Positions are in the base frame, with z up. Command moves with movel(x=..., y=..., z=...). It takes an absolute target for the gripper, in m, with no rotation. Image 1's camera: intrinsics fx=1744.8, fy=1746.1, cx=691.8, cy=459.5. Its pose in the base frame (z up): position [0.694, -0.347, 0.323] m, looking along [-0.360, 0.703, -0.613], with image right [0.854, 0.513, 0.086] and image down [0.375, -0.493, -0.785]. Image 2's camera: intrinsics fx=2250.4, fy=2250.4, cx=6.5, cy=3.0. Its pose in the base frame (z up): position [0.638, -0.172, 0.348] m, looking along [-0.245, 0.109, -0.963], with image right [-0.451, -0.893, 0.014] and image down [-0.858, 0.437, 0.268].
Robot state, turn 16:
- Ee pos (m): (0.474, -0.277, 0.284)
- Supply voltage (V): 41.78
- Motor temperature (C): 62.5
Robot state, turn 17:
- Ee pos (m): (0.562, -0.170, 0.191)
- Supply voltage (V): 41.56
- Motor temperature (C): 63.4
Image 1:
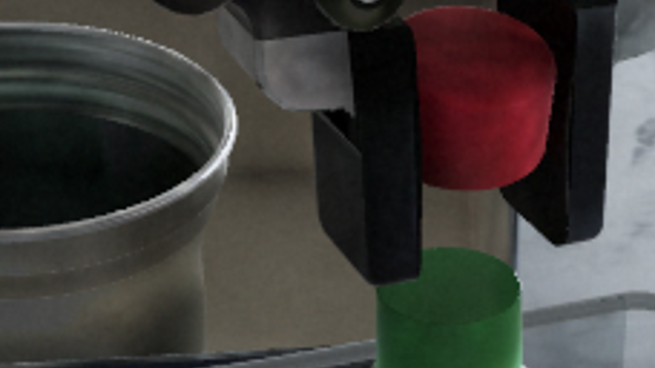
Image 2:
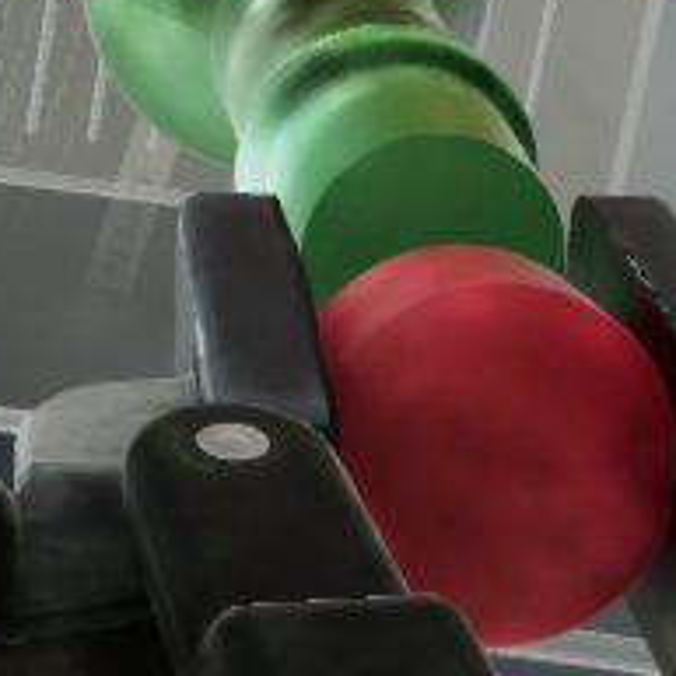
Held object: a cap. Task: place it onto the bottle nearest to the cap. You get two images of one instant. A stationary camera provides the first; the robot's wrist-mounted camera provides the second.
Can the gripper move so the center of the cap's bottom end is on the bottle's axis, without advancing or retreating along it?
movel(x=0.563, y=-0.174, z=0.191)
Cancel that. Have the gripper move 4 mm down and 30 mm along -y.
movel(x=0.562, y=-0.200, z=0.187)
